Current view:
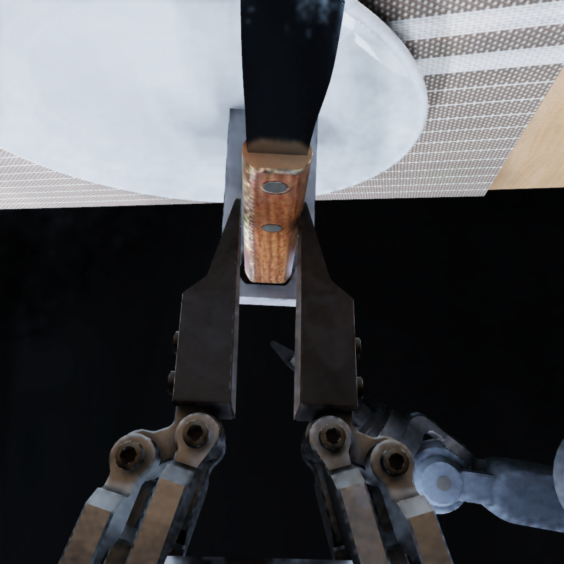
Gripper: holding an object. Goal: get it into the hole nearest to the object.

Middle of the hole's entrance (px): (266, 264)
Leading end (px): (268, 270)
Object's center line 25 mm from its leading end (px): (269, 251)
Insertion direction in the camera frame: [-0.07, 0.13, 0.99]
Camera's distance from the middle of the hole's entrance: 19.9 cm
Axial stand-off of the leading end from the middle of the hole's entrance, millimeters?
Can't tell exactly from nearly end-on: roughly 0 to 15 mm. A look from the side would help.
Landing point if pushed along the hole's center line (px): (267, 270)
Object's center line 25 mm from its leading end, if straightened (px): (270, 259)
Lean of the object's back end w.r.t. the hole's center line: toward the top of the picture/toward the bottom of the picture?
Up
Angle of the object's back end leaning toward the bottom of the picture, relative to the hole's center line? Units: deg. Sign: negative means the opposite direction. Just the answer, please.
-7
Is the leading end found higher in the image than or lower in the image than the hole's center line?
Lower
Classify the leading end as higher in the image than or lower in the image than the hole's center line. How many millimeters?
2.7 mm lower
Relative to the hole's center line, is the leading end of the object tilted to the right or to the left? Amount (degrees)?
1 degree right
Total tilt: 7 degrees
